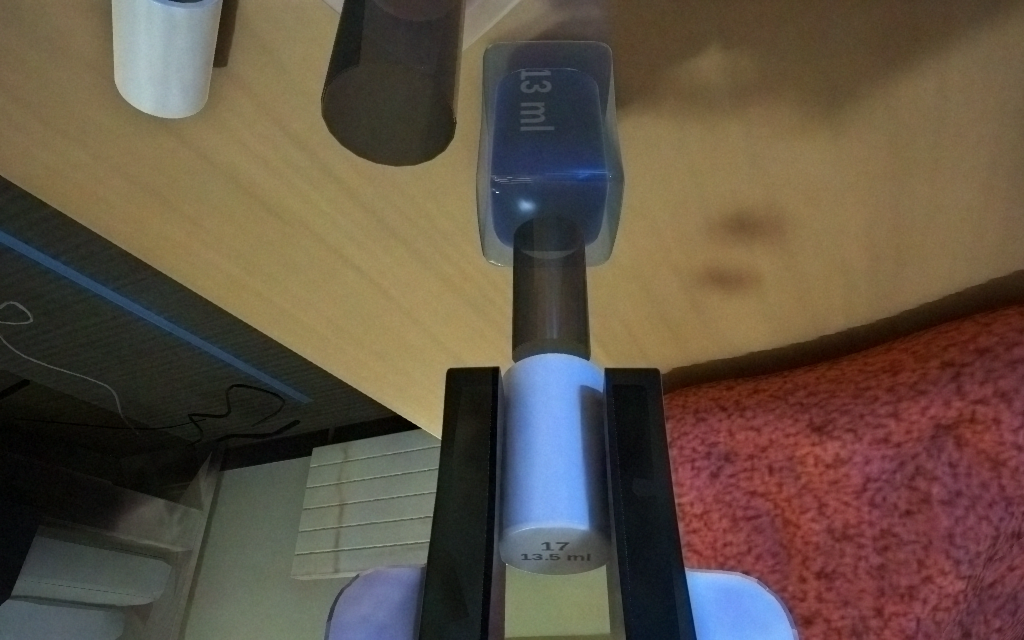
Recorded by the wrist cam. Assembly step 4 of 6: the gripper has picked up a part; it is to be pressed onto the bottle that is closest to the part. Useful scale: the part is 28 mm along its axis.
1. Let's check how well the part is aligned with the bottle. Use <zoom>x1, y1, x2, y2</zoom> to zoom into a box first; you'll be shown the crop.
<zoom>320, 270, 690, 640</zoom>
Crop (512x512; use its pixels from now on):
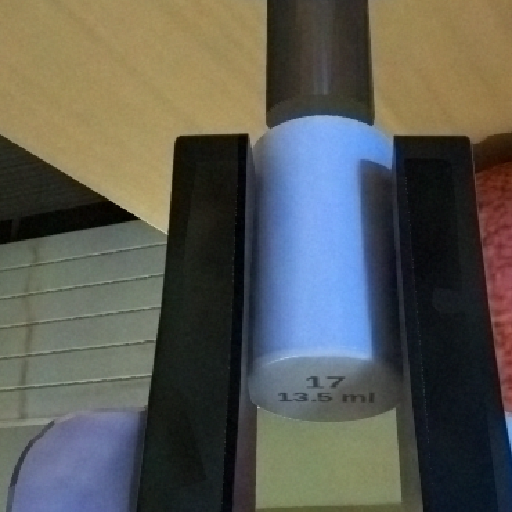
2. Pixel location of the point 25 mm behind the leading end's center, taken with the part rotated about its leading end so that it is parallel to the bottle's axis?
x=328, y=384
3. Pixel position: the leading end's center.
x=322, y=161
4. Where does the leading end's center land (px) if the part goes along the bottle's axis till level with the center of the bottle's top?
x=321, y=119
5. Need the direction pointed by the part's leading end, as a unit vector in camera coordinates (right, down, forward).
[0.03, -0.73, 0.69]
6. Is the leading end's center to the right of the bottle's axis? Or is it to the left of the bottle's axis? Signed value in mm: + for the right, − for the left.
0
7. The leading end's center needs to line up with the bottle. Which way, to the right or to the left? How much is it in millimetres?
0 mm
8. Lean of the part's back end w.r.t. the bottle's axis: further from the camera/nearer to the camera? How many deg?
nearer, 13°
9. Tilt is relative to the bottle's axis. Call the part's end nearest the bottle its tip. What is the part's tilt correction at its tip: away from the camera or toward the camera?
The tip needs 13° toward the camera.
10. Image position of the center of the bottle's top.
x=320, y=120
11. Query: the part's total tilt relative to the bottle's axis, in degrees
13°
